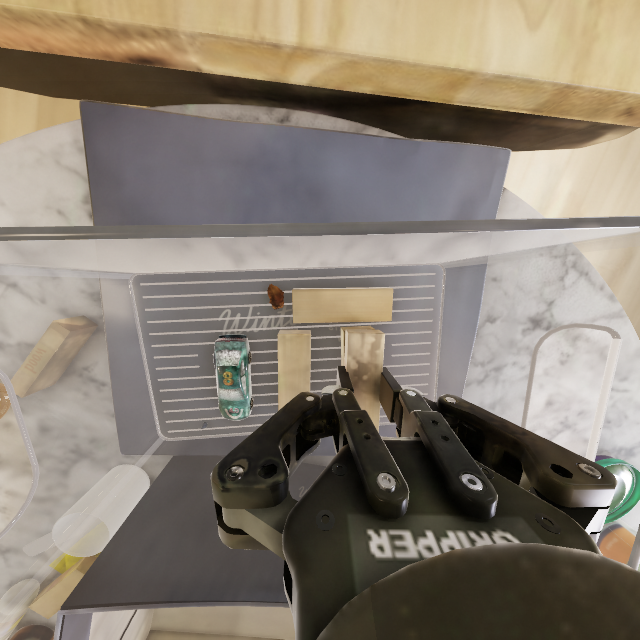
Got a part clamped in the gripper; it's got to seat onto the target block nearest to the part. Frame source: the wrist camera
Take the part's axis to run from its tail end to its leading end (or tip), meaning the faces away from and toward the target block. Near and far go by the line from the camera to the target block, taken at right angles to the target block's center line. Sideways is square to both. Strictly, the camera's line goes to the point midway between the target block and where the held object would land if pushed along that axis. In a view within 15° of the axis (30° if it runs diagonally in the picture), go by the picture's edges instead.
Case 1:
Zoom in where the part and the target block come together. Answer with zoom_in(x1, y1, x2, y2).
zoom_in(260, 250, 450, 440)
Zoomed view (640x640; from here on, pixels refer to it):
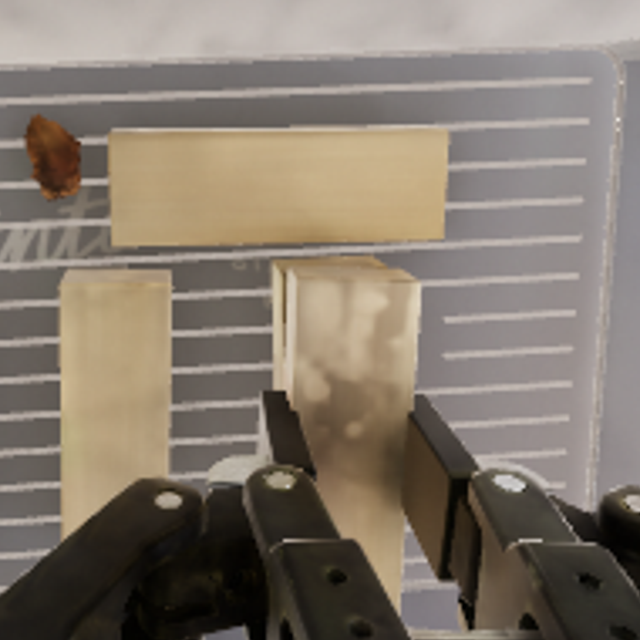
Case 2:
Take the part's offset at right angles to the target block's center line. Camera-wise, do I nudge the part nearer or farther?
farther
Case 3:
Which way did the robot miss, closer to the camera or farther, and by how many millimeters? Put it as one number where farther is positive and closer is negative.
-2 mm
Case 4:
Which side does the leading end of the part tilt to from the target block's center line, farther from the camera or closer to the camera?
Farther
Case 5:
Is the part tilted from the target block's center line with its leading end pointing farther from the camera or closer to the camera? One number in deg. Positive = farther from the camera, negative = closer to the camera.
3.8
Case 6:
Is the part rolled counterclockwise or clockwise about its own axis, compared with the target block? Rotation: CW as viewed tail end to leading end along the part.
Clockwise
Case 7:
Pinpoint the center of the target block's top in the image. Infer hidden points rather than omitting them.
(336, 425)
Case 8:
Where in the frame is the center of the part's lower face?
(336, 430)
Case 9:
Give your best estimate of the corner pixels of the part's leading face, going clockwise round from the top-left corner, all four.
(287, 265), (401, 268), (382, 584), (275, 583)
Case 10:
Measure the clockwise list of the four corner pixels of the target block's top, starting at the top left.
(279, 272), (392, 266), (388, 565), (284, 573)
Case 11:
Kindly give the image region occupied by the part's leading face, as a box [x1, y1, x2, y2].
[275, 265, 401, 584]
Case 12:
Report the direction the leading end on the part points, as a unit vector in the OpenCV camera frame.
[-0.02, -0.13, 0.99]
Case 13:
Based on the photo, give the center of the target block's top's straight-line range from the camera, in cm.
18.4 cm
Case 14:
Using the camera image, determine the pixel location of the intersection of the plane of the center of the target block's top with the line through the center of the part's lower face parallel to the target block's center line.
(329, 417)
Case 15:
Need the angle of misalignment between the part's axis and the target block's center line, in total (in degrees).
3.9°
